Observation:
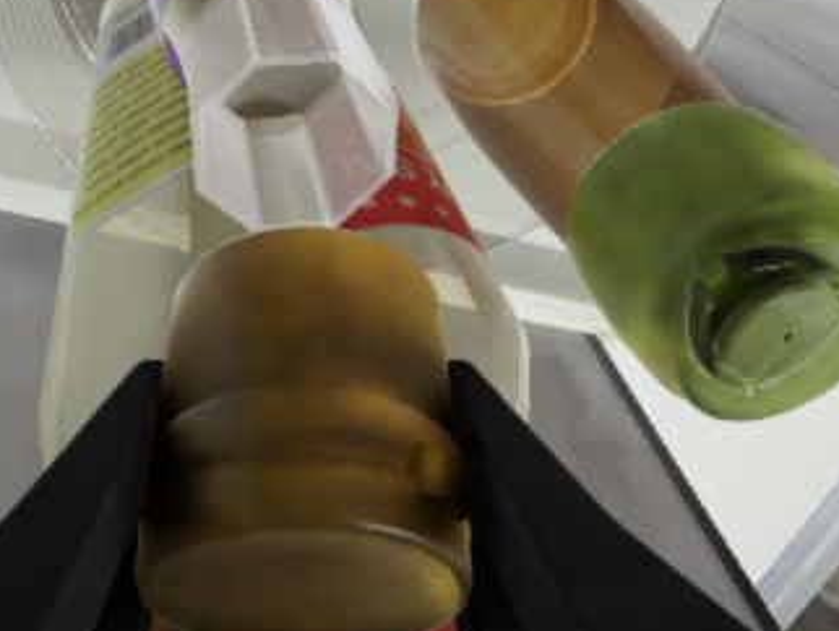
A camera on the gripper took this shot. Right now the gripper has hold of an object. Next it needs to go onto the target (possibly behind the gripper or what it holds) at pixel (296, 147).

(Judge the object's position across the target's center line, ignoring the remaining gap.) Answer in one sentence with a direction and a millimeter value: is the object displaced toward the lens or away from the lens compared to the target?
It is displaced 17.7 mm away from the lens.
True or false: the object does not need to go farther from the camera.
True
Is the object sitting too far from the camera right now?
Yes
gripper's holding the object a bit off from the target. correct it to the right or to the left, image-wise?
to the right
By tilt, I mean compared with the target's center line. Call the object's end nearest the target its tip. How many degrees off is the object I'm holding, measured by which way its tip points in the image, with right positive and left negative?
12°
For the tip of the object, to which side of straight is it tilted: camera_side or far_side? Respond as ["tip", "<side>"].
["tip", "camera_side"]
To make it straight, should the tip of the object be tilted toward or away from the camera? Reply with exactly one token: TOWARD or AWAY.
AWAY
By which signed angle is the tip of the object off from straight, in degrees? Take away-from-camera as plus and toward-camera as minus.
-12°
